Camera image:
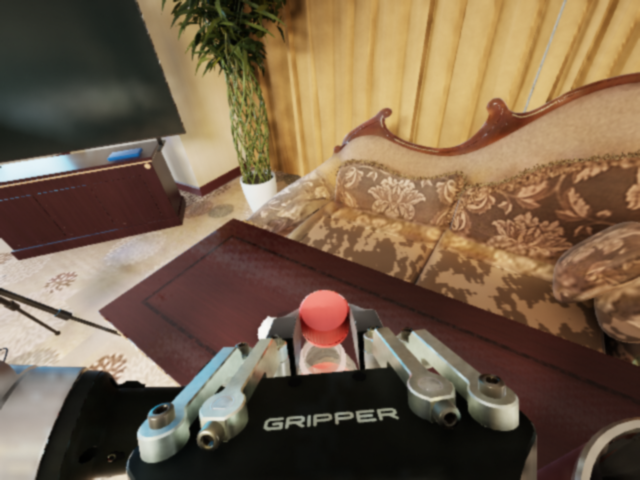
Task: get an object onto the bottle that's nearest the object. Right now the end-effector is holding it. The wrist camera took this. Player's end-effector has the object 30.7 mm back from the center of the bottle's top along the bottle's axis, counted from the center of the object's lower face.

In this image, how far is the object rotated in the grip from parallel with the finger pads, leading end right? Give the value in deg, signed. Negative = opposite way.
-1
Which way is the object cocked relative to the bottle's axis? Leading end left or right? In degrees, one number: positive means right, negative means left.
-1
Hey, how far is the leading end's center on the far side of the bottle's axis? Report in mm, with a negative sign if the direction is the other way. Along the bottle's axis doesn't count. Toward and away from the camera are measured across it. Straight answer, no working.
5.4
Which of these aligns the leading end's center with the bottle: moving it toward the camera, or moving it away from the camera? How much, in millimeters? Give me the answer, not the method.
Toward, 5.4 mm
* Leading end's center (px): (325, 324)
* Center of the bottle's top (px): (322, 358)
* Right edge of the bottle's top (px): (345, 354)
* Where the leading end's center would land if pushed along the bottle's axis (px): (327, 349)
